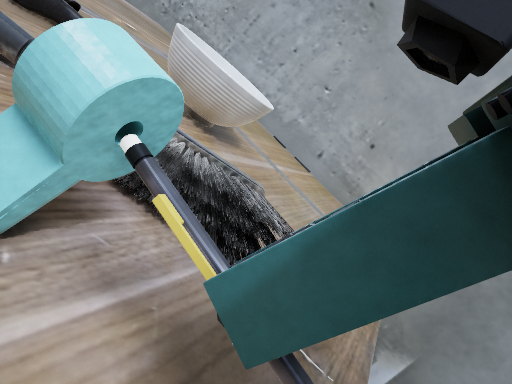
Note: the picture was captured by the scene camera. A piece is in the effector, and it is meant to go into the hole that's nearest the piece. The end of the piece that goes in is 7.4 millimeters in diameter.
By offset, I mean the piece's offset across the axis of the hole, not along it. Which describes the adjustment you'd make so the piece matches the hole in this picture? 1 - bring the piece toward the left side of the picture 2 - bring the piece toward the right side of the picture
2

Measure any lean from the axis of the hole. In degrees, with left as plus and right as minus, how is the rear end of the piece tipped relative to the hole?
+5°

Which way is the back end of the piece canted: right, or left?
It's canted left.

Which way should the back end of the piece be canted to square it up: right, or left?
It should be canted right.

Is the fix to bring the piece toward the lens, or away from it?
Away from the lens, 2.7 mm.

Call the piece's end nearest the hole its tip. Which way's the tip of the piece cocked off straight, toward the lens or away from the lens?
Toward

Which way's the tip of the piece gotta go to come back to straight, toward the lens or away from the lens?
Away
